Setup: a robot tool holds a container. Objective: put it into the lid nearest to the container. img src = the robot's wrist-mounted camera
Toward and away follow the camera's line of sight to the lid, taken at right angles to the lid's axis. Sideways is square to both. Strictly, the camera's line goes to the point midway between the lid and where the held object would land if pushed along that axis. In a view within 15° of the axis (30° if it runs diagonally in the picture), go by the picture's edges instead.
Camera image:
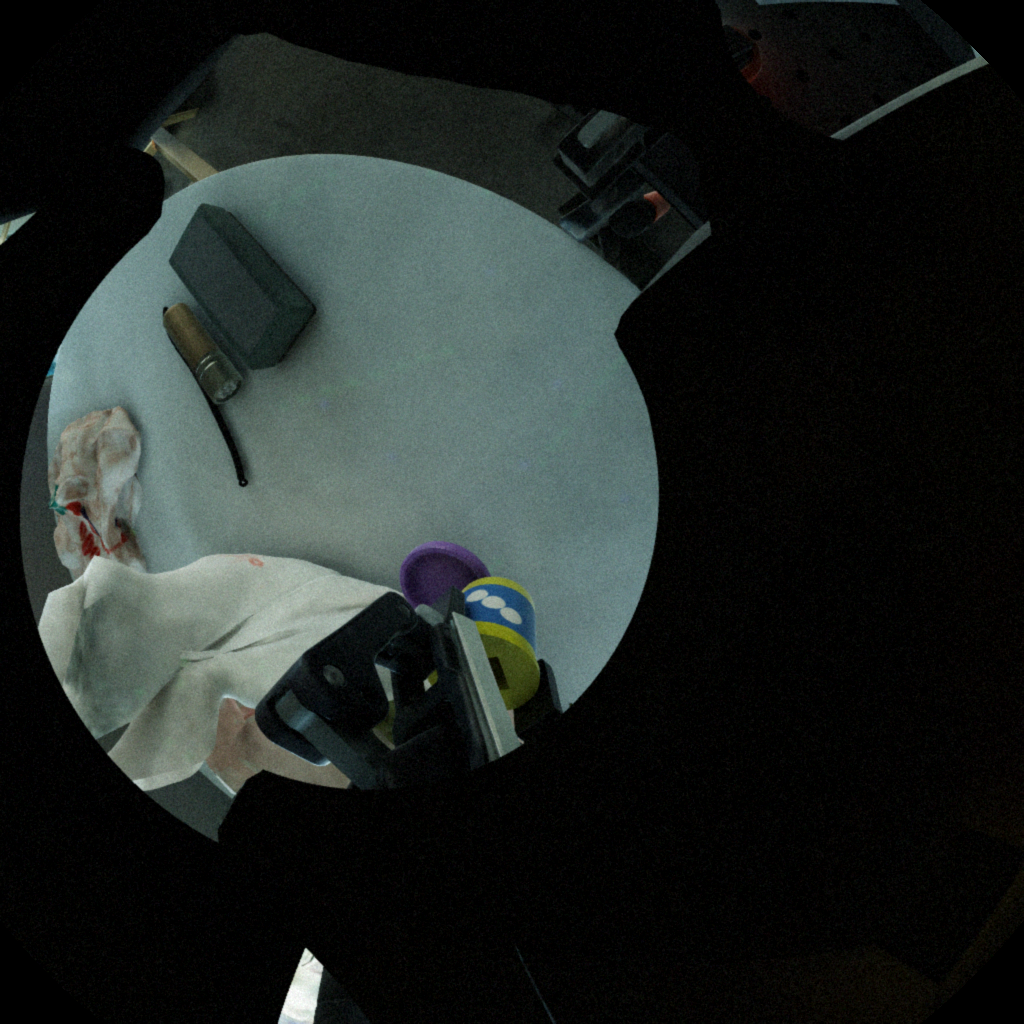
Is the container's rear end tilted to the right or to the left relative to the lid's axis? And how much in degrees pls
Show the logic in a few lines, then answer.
Leading end at (496, 607)
30 mm back along its center line: (488, 647)
If it were straight, that would be at (478, 644)
The difference has a component of 9.7 px to the right
At about 2.27 px/mm, that's 9.7 / 2.27 = 4.3 mm
Its rear end leans asin(4.3 / 30) = 8° that way, so its leading end points to the left
Answer: 8° right

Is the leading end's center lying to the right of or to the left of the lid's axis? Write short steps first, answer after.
Leading end at (496, 607), lid at (443, 590)
Gap along the axis ≈ 4.9 mm
Pushed straight in, it lands at (499, 601)
Its miss has a component of 54.0 px to the right
Scale that way ≈ 1.97 px/mm
Offset = 54.0 / 1.97 = 27.4 mm
Answer: right

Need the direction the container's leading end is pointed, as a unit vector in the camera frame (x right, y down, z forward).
[0.09, -0.41, 0.91]
